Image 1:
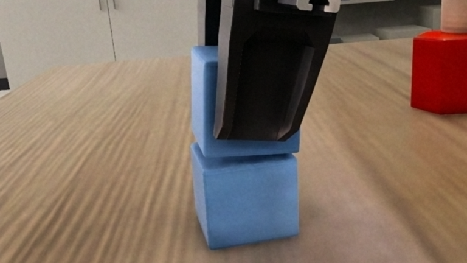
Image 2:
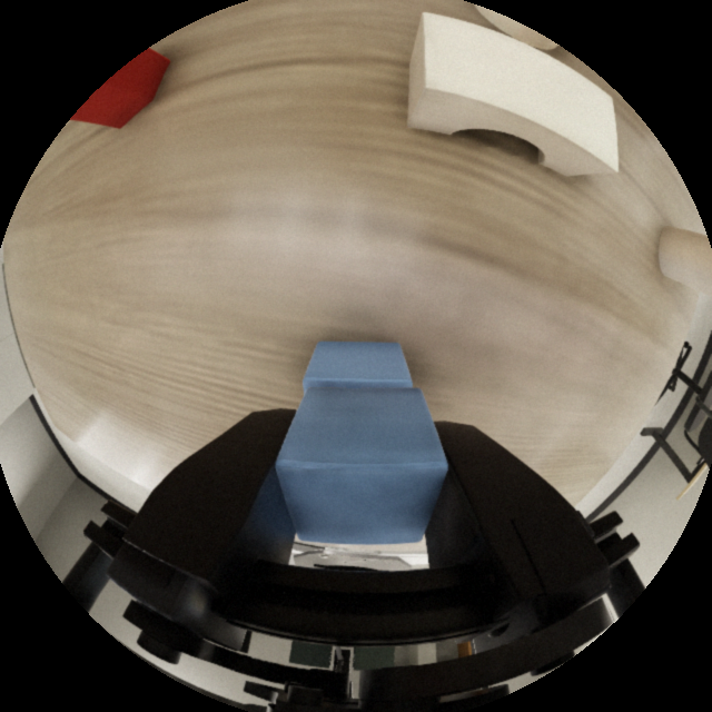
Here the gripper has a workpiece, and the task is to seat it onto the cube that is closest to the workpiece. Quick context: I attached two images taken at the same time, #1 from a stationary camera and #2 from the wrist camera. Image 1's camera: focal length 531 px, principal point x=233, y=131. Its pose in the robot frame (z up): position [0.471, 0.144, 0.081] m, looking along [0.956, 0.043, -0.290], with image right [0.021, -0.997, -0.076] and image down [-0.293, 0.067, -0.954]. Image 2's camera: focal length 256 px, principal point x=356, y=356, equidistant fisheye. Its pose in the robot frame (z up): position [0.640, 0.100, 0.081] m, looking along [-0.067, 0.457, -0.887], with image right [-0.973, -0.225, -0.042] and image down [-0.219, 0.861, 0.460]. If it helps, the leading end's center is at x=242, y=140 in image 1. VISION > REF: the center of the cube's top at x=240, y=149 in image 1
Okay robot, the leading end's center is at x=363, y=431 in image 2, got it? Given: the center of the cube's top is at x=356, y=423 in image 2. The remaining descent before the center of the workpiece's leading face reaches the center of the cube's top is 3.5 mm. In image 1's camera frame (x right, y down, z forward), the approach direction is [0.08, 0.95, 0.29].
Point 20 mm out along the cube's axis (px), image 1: x=235, y=87
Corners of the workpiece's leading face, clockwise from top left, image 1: x=190, y=129, x=272, y=125, x=300, y=152, x=204, y=158
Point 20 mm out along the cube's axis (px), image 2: x=352, y=481
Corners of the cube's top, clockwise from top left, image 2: x=300, y=379, x=414, y=382, x=401, y=456, x=310, y=453
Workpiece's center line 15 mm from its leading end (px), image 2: x=363, y=471
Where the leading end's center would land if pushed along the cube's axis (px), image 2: x=363, y=423
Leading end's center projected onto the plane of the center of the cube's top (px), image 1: x=242, y=150
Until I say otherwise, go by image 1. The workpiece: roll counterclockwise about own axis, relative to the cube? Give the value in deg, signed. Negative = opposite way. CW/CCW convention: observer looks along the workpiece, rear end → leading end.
1
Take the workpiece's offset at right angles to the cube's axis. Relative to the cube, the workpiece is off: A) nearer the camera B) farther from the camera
A
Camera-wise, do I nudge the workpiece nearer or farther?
farther
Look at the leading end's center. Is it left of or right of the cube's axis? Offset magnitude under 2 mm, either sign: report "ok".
ok
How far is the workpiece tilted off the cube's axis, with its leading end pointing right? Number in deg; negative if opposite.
-5
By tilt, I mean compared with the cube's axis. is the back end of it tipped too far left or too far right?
right
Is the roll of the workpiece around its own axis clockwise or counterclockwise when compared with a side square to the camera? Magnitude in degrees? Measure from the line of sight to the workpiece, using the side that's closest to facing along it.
Counterclockwise, 13 degrees
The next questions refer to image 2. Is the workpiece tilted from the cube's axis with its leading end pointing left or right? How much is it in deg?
0 degrees
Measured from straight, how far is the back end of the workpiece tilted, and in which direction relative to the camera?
5°, toward the camera
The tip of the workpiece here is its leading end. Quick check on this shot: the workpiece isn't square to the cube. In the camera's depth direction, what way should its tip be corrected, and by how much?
Toward the camera, 5°
